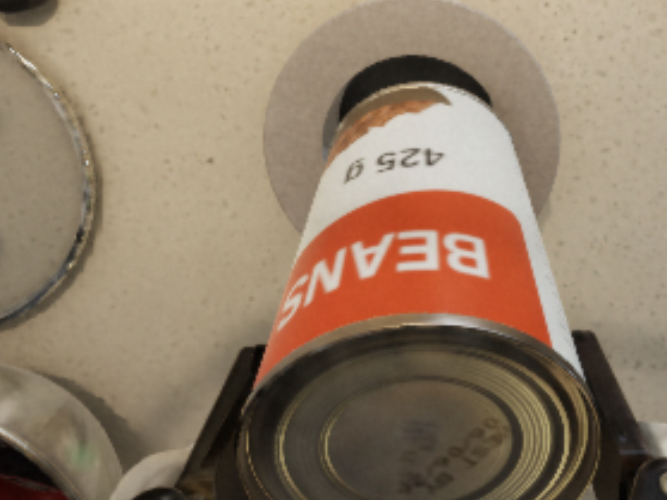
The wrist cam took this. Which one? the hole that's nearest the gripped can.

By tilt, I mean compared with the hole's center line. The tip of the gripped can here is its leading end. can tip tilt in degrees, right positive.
-2.2
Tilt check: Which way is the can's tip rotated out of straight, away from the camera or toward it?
The tip is rotated 13.0° toward the camera.
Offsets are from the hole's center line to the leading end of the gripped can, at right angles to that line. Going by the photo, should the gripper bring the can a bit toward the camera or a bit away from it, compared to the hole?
A bit toward the camera, 5.5 mm.
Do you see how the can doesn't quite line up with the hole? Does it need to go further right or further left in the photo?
It needs to go further left.
